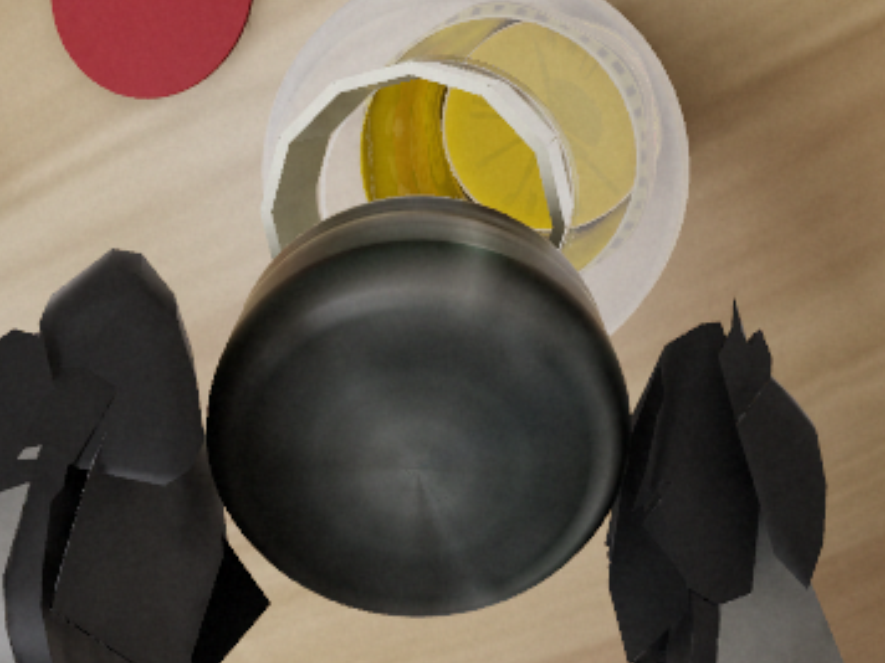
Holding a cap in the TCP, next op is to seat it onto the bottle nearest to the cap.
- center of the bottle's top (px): (406, 219)
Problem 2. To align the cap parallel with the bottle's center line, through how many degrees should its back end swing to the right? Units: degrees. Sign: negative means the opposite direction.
-11.8
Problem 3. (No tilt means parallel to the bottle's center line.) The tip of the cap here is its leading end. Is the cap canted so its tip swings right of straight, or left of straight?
Left
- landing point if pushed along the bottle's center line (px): (430, 359)
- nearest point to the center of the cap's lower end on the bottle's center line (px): (394, 227)
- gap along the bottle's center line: 5.7 mm
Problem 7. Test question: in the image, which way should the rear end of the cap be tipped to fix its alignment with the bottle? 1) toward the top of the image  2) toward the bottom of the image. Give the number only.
1
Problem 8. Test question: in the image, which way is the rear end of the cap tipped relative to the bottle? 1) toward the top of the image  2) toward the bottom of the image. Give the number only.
2
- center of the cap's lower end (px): (420, 374)
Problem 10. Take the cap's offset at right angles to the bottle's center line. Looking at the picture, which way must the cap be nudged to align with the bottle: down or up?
Up
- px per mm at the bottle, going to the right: 8.6
